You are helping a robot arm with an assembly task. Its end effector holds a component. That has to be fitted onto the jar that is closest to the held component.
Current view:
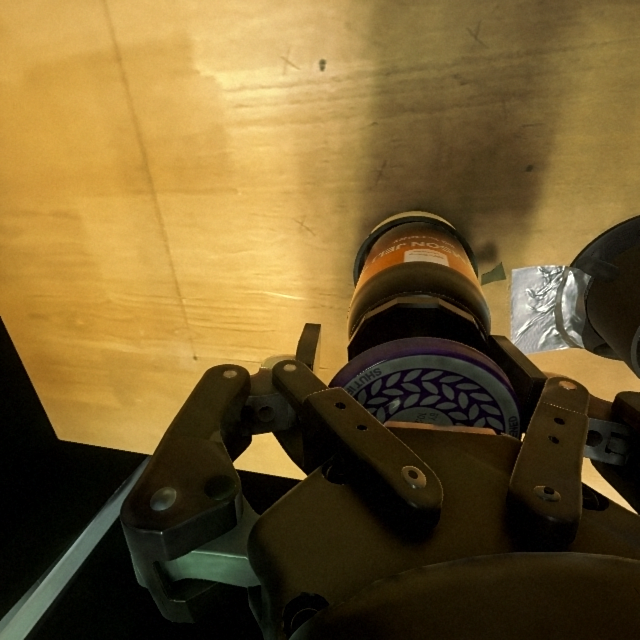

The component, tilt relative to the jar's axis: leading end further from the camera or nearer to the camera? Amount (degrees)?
further, 1°
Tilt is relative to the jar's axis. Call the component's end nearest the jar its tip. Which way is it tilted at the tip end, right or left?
left
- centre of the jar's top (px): (416, 366)
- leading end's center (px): (414, 422)
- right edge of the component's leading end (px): (515, 418)
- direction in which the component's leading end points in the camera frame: [0.07, -0.41, 0.91]
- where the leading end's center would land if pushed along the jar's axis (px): (414, 367)
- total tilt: 9°
